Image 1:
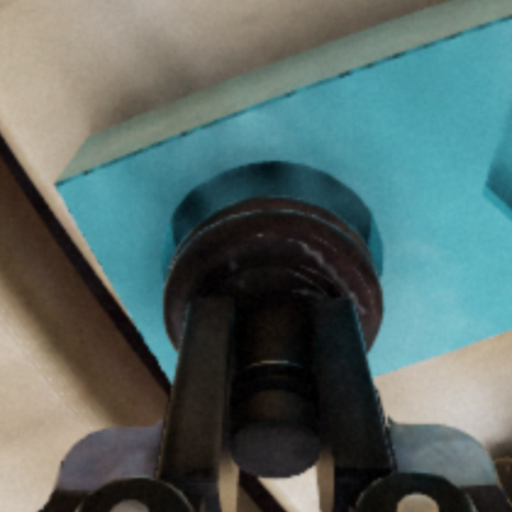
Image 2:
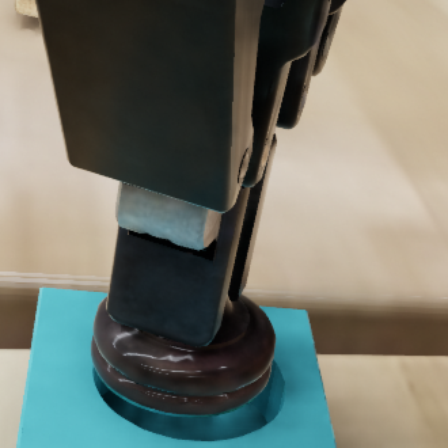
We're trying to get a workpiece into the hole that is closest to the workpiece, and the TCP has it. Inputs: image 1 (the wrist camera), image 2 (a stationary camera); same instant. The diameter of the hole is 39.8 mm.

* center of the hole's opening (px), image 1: (272, 266)
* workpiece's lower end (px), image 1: (272, 286)
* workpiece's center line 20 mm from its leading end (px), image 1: (273, 360)
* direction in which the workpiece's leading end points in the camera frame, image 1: [0.00, -0.43, 0.90]
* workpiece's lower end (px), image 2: (180, 364)
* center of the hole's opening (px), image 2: (190, 377)
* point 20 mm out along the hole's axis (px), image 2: (204, 295)
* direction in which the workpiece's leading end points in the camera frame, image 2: [-0.19, 0.88, 0.43]
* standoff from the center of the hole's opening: 2 mm
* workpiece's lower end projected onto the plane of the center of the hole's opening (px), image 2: (178, 373)
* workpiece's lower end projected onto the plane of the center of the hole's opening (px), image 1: (272, 278)
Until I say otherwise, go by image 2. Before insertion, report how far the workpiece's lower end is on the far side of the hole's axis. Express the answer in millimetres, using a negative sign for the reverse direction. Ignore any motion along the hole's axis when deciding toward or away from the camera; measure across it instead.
+1
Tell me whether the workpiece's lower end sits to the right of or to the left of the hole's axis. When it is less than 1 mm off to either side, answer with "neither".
left
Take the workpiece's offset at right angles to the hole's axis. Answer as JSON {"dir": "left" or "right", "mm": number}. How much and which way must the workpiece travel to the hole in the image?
{"dir": "right", "mm": 2}
